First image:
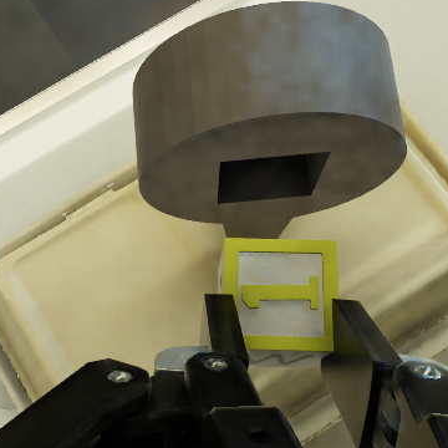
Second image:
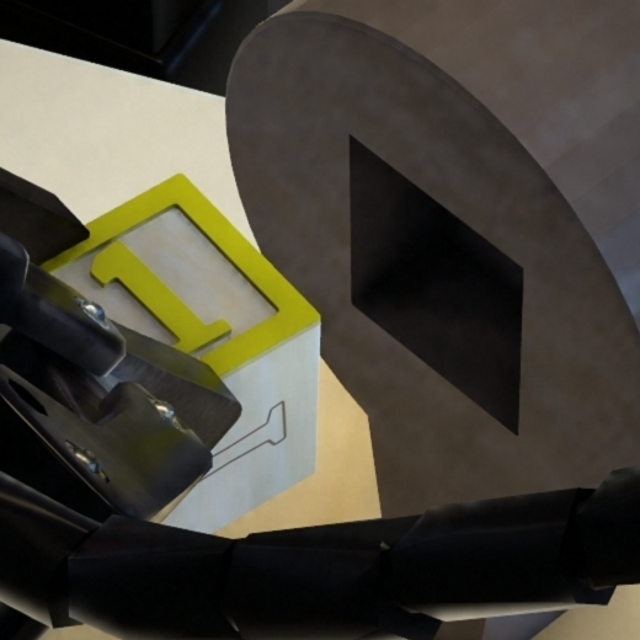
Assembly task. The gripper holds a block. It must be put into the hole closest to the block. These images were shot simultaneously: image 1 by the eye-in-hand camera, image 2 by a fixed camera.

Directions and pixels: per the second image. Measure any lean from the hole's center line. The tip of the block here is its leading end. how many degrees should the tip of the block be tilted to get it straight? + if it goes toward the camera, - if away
-2°
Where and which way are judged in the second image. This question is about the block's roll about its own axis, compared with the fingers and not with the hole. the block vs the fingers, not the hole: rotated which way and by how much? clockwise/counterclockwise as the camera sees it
counterclockwise, 3°
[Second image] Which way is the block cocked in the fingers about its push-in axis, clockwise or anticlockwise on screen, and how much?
anticlockwise, 3°
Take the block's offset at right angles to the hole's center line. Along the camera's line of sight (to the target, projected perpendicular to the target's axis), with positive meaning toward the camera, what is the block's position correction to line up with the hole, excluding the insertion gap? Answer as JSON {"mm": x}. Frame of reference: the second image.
{"mm": -9.0}
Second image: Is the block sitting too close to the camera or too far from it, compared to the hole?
Too close
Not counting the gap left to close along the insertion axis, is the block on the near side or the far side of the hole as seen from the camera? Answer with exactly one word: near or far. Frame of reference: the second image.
near
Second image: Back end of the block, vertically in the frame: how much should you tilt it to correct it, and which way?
6°, down
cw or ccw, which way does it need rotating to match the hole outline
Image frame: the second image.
ccw
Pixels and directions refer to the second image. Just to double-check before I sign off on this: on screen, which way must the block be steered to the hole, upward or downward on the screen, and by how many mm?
Downward, 10.0 mm
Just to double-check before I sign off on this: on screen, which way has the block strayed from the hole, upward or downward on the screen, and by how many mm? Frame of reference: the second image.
Upward, 10.0 mm
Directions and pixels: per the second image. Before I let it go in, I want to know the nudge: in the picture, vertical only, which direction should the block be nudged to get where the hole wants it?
Down
